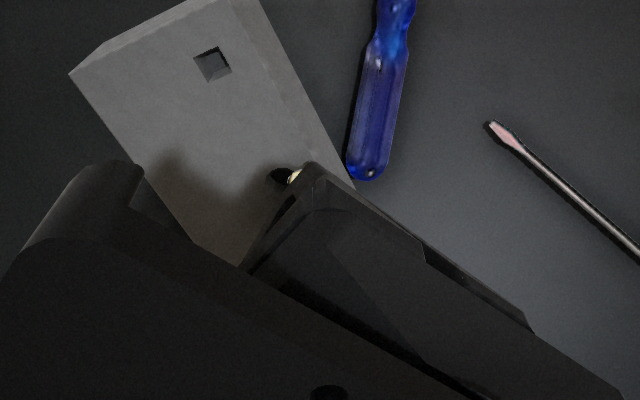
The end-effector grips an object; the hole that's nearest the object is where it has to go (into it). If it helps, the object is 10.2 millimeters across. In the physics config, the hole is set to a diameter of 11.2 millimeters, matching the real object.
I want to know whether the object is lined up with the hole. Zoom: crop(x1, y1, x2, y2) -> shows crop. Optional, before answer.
crop(220, 110, 370, 260)
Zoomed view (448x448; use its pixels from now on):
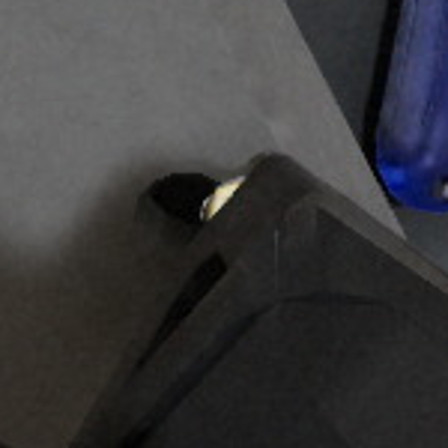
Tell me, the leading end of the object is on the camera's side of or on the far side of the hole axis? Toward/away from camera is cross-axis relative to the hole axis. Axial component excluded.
camera's side
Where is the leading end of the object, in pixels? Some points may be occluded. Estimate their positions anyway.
(252, 211)
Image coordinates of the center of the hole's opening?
(189, 220)
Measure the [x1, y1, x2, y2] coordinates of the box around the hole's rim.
[134, 173, 244, 265]
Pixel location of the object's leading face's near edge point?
(260, 168)
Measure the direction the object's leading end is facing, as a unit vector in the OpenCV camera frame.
[0.00, -0.61, 0.80]
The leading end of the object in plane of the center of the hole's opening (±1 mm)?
yes
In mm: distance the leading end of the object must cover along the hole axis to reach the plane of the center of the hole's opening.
1 mm
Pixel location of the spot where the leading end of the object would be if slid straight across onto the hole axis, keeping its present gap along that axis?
(189, 223)
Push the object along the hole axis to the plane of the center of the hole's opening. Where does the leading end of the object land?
(252, 207)
